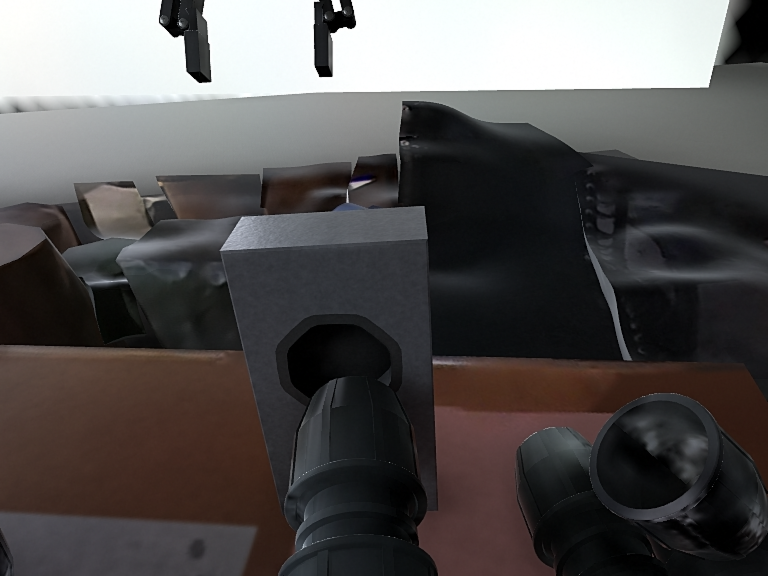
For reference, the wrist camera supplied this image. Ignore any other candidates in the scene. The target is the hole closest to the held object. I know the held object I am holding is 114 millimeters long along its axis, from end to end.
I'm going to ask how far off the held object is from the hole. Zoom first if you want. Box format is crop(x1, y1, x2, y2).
crop(130, 196, 510, 576)
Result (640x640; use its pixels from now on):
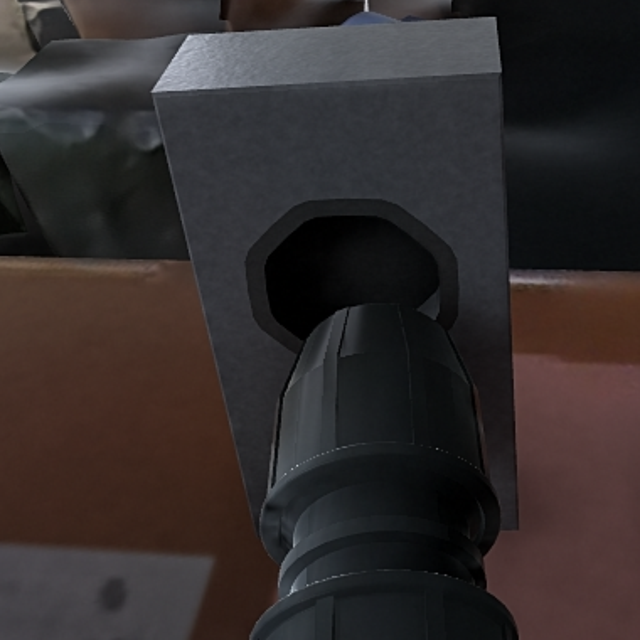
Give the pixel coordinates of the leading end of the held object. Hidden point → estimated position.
(377, 352)
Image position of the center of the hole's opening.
(352, 288)
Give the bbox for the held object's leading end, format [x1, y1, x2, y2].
[303, 298, 451, 402]
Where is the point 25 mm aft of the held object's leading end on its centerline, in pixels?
(379, 441)
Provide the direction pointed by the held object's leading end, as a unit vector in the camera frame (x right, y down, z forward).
[-0.06, -0.58, 0.82]
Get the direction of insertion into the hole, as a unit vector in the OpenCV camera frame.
[0.02, -0.48, 0.87]
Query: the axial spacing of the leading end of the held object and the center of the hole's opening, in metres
0.0095 m
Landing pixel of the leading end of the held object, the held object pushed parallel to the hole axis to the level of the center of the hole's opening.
(380, 326)
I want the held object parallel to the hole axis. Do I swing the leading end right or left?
Right
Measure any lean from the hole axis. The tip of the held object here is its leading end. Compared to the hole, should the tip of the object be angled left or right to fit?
Right.
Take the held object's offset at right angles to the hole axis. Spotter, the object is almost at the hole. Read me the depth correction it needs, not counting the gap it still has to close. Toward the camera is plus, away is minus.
+10.3 mm
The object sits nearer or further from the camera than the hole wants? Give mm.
Further, 10.3 mm.
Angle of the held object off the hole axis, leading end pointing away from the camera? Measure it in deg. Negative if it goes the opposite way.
-6
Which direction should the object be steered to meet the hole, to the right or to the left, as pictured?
It should be steered to the left.
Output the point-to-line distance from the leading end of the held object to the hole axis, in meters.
0.0128 m
